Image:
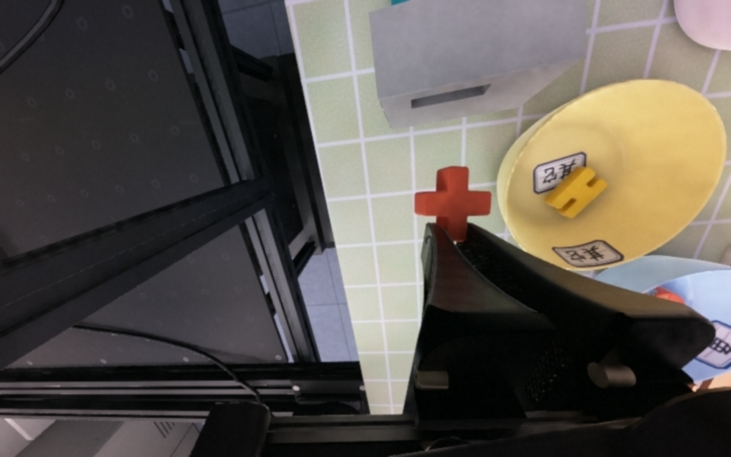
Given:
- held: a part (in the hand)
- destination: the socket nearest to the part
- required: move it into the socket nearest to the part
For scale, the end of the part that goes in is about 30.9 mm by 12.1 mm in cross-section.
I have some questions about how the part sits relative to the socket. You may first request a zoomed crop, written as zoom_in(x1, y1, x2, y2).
zoom_in(350, 30, 600, 280)
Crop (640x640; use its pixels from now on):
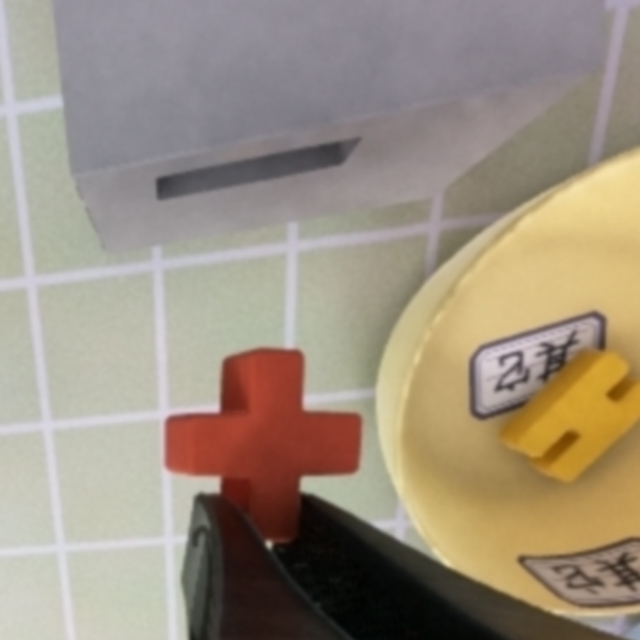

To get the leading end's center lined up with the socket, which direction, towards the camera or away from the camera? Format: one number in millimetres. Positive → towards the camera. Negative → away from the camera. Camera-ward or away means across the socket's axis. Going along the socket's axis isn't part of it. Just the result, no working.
0.5

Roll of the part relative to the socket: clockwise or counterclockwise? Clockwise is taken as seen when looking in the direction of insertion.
Clockwise

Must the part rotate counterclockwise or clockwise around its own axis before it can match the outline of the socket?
Counterclockwise

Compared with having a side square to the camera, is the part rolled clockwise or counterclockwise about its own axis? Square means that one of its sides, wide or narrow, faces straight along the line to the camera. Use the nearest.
Clockwise

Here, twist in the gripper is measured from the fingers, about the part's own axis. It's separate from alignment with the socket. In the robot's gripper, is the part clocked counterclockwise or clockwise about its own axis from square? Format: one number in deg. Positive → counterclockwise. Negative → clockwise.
-8

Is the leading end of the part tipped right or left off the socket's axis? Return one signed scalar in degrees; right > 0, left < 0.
5

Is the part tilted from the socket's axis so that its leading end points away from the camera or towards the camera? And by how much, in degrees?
4 degrees away

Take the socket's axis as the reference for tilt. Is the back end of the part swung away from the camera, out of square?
No

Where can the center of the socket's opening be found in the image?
(251, 171)

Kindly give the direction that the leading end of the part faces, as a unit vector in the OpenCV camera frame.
[-0.02, -0.99, -0.12]

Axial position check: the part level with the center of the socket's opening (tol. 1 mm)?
No

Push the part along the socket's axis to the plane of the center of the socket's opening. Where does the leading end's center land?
(249, 172)
